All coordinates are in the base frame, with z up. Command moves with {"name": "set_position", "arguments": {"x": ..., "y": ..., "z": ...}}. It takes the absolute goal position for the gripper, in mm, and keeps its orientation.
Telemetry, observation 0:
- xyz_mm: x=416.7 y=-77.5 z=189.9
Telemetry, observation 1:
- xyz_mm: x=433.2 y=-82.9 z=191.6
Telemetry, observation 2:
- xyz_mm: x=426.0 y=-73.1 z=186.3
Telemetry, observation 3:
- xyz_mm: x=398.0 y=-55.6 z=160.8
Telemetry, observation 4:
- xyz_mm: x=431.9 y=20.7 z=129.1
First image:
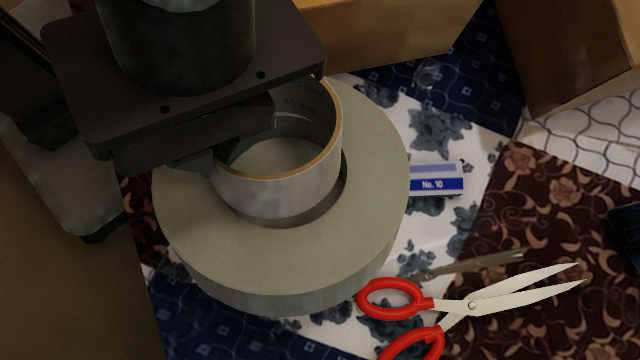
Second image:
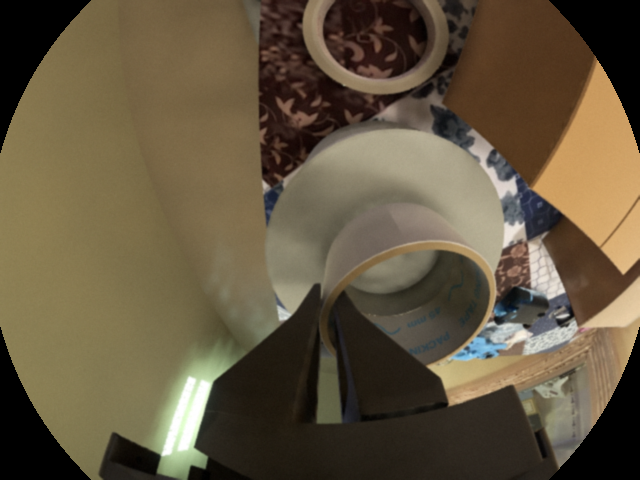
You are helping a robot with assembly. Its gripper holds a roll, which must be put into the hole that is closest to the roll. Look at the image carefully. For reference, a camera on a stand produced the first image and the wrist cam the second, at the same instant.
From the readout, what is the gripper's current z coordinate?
129.1

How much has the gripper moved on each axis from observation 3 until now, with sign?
x=33.9 y=76.3 z=-31.7

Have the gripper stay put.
{"name": "set_position", "arguments": {"x": 431.9, "y": 20.7, "z": 129.1}}
